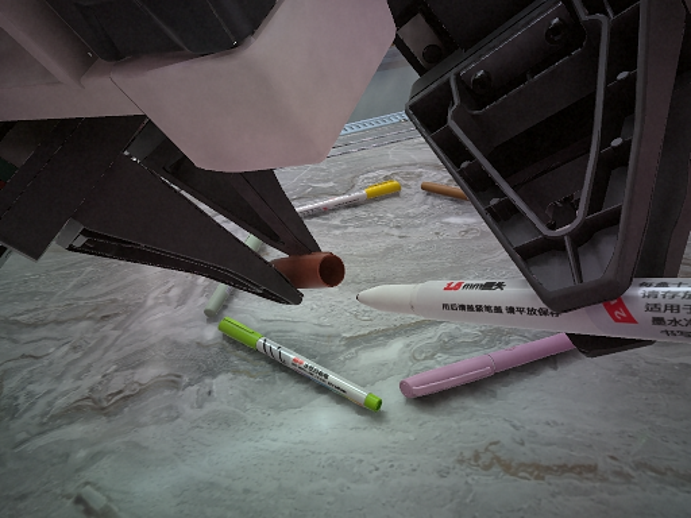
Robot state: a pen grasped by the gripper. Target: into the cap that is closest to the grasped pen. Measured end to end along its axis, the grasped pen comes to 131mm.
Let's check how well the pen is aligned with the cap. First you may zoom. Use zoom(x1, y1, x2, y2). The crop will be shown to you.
zoom(280, 200, 420, 340)
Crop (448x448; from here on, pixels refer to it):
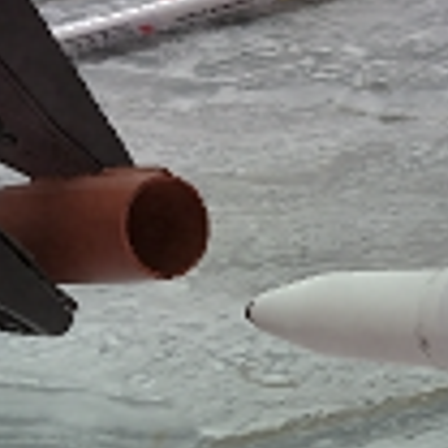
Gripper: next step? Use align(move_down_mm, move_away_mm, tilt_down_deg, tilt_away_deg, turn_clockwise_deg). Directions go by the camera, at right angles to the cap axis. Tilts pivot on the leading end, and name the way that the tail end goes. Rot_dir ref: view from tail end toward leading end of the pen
align(-8.5, -4.8, 0, -1, 0)
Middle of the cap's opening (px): (167, 226)
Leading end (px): (249, 311)
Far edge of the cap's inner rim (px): (205, 227)
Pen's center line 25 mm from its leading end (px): (425, 318)
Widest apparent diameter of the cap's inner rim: 94 px
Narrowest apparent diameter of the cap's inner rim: 77 px
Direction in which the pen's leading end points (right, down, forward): [-0.57, 0.05, 0.82]
